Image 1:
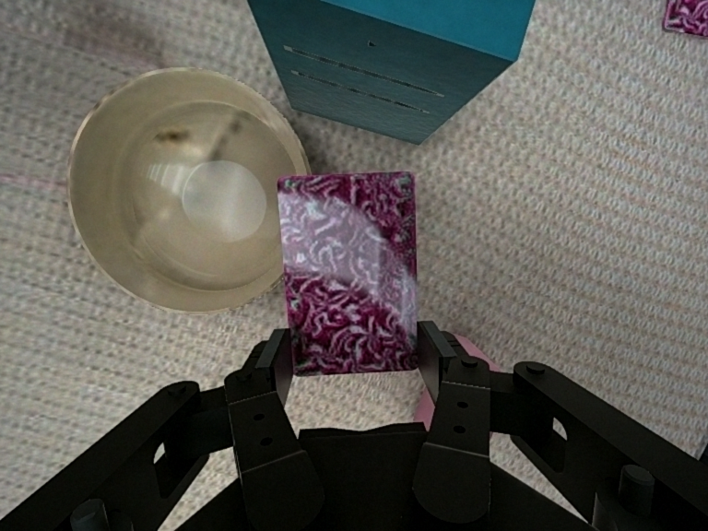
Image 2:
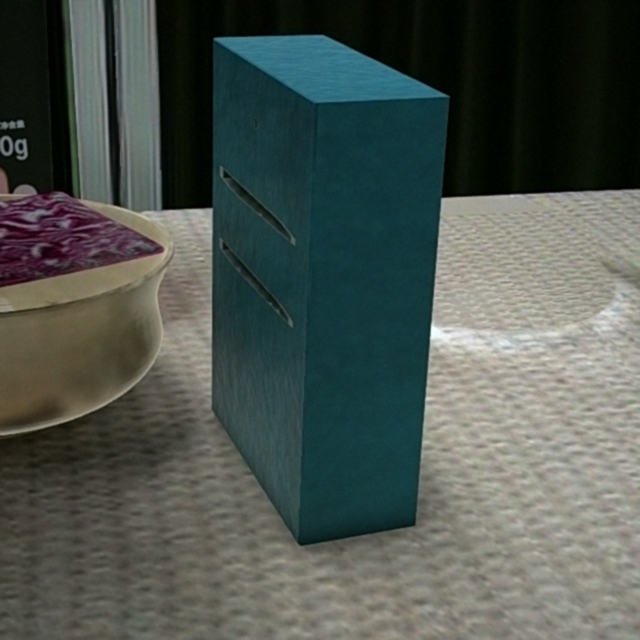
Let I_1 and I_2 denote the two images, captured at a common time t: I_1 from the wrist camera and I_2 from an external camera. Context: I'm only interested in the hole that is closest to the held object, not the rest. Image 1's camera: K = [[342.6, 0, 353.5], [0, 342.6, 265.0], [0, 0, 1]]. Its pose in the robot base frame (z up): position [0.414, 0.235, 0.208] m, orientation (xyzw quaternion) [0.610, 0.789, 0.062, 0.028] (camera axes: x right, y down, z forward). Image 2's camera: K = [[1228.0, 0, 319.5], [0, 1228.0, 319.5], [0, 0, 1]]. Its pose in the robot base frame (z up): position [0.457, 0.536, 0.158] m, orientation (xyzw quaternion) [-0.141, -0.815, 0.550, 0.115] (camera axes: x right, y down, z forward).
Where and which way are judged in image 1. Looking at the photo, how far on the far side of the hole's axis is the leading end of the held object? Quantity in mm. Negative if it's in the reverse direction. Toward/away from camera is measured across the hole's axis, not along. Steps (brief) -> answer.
Image 1: leading end at (346,173), hole at (365,72)
Image 2: leading end at (111,219), hole at (254,204)
Let g be the gap along the axis, d the offset away from image 1's camera, and s the offset to the right in image 1
s ≈ 2.4 mm
In image 1 it looks 37.0 mm out along the axis: 0.93 g + 0.37 d = 37.0
In image 2 it looks 1.0 mm across the axis (down is positive): 0.95 d + 0.32 s = 1.0
Solving: g = 39.7 mm, d = 0.2 mm
Final answer: 0.2
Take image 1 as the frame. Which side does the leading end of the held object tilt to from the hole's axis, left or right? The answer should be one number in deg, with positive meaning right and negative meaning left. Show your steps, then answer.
Leading end at (346,173)
50 mm back along its center line: (352,292)
If it were straight, that would be at (317,289)
The difference has a component of 34.7 px right
At about 2.32 px/mm, that's 34.7 / 2.32 = 15.0 mm
Its back end leans asin(15.0 / 50) = 17° that way, so its leading end points left
Final answer: -17
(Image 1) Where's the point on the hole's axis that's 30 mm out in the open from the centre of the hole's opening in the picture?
(346,148)
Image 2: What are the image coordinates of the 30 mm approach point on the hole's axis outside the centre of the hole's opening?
(146,212)
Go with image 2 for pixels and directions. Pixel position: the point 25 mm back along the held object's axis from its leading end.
(22,235)
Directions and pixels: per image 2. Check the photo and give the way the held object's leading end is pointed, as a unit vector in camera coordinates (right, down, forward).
[0.78, -0.21, 0.58]
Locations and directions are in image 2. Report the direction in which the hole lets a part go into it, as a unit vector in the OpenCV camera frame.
[0.93, -0.10, 0.34]
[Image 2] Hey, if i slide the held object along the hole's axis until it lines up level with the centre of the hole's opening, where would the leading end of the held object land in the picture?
(257,208)
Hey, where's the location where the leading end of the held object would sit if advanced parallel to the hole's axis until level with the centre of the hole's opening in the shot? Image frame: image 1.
(371,74)
